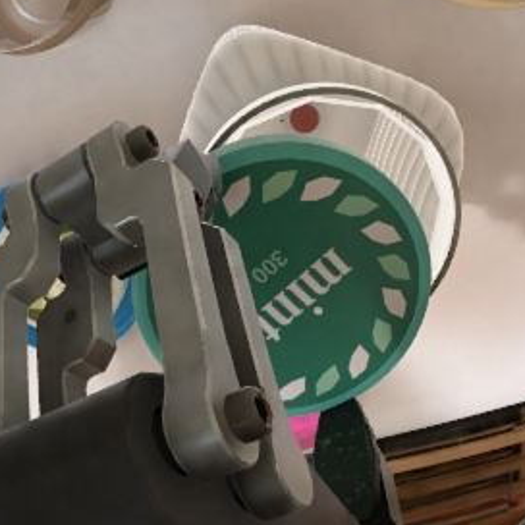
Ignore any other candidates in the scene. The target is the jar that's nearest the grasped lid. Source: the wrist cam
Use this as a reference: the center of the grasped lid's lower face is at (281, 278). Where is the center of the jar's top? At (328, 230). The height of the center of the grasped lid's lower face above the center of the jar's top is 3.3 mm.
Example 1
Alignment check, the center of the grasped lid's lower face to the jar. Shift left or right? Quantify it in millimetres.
17 mm right

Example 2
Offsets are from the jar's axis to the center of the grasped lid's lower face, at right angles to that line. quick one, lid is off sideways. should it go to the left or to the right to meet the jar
to the right

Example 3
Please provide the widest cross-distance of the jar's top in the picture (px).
280

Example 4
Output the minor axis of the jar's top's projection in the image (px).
260

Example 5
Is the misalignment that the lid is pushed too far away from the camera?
Yes

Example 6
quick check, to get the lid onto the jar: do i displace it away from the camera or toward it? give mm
toward the camera, 10 mm

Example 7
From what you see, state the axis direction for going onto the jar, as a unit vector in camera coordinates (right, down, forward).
[-0.08, -0.30, 0.95]

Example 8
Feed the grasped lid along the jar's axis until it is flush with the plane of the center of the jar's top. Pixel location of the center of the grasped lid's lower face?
(280, 273)

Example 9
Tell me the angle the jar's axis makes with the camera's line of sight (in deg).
22.1

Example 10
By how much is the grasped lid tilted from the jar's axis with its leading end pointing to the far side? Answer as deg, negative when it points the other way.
1.3

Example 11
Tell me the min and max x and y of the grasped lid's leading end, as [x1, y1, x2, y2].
[135, 134, 421, 397]

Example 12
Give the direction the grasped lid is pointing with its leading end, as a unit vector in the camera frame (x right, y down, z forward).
[-0.10, -0.27, 0.96]
